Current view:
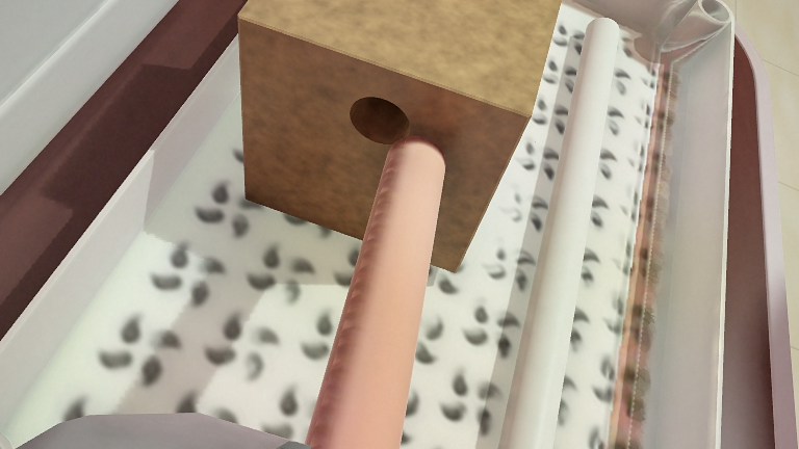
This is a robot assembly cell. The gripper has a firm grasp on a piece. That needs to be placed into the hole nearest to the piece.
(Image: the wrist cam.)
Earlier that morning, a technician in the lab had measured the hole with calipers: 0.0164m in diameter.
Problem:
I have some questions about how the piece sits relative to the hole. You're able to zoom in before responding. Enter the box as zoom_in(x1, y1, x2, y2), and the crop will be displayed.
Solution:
zoom_in(250, 10, 590, 350)
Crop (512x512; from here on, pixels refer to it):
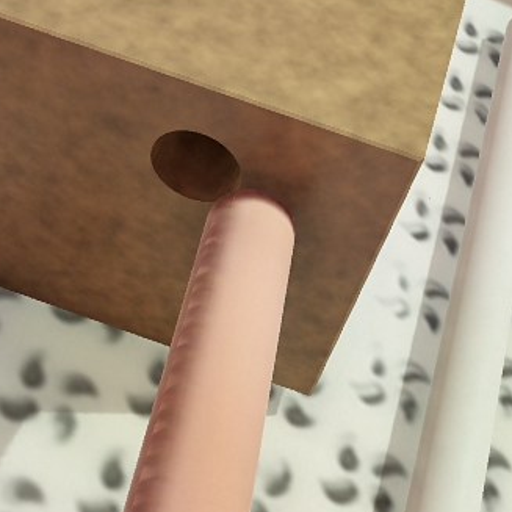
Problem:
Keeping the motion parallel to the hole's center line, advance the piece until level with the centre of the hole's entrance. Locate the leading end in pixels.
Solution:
(259, 204)
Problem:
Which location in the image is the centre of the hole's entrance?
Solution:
(195, 167)
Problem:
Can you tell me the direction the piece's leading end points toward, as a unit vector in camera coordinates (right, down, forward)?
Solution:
[0.15, -0.64, 0.76]
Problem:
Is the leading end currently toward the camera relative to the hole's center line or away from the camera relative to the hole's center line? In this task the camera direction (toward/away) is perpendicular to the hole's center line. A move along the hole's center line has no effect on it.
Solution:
away
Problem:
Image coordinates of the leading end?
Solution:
(251, 227)
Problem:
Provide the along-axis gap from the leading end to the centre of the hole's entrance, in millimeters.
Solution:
5.6 mm
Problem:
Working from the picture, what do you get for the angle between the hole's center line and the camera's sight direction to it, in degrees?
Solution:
47°
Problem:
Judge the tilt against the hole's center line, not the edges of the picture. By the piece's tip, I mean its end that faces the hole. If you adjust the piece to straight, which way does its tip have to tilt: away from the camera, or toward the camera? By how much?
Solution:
Toward the camera, 15 degrees
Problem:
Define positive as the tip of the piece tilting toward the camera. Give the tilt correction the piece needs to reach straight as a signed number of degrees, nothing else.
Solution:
15
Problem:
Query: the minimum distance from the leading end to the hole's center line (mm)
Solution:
12.9 mm
